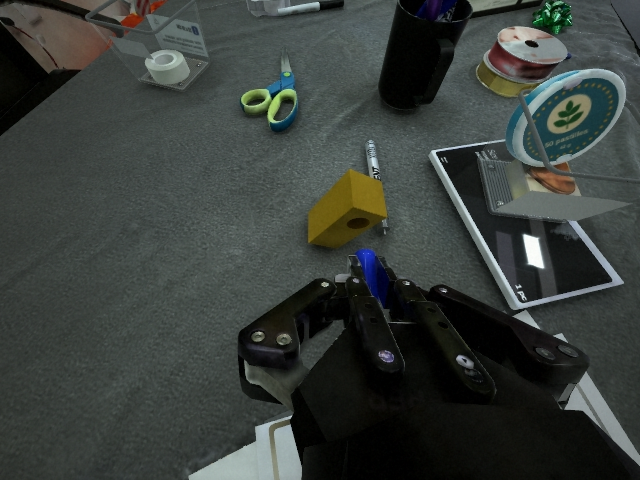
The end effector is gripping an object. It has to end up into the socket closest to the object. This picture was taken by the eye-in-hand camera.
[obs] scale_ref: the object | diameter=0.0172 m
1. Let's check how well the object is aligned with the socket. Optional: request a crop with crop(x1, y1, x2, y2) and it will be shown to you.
crop(320, 190, 420, 290)
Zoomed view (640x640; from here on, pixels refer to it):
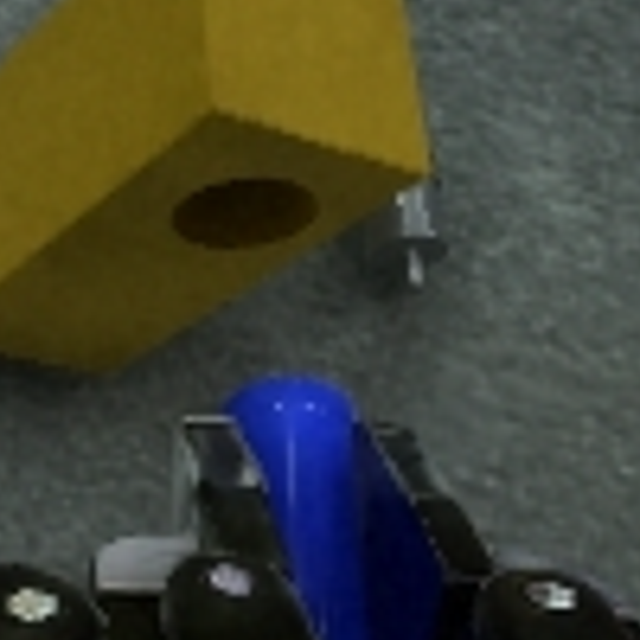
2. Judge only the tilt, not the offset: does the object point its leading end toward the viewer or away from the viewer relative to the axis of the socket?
away
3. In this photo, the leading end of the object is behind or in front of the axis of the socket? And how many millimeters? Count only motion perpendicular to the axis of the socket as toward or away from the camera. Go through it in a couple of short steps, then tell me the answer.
Leading end at x=286, y=409, socket at x=244, y=215
Gap along the axis ≈ 24.7 mm
Pushed straight in, it lands at x=267, y=237
Its miss has a component of 25.1 px away from the viewer
Scale that way ≈ 3.45 px/mm
Offset = 25.1 / 3.45 = 7.3 mm
Answer: behind, 7.3 mm
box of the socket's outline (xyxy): [169, 178, 318, 248]
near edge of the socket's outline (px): x=239, y=179
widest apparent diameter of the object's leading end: 137 px
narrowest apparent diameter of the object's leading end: 67 px
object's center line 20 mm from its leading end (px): x=295, y=553
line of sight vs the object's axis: 60°
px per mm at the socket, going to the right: 7.7
